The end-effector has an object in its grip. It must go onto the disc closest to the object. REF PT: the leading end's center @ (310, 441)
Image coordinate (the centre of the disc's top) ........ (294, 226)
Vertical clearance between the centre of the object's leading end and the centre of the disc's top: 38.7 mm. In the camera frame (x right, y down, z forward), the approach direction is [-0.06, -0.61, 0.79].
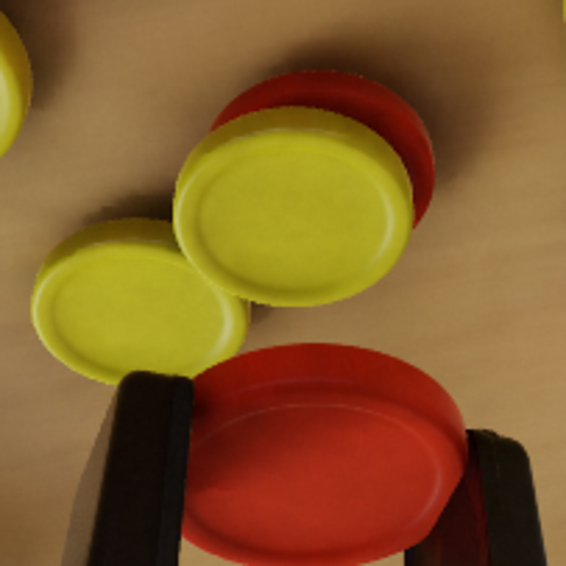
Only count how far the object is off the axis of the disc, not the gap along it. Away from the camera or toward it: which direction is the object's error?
Toward the camera.
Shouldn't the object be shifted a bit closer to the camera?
No
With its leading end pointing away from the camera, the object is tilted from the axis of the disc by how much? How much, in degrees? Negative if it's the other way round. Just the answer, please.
-1
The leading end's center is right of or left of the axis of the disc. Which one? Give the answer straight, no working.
Right
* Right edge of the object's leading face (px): (464, 438)
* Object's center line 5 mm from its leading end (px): (310, 483)
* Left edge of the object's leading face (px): (152, 443)
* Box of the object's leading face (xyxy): [152, 337, 465, 527]
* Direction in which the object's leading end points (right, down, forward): [-0.07, -0.63, 0.77]
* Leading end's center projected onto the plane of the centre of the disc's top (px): (310, 194)
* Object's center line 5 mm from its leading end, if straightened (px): (310, 482)
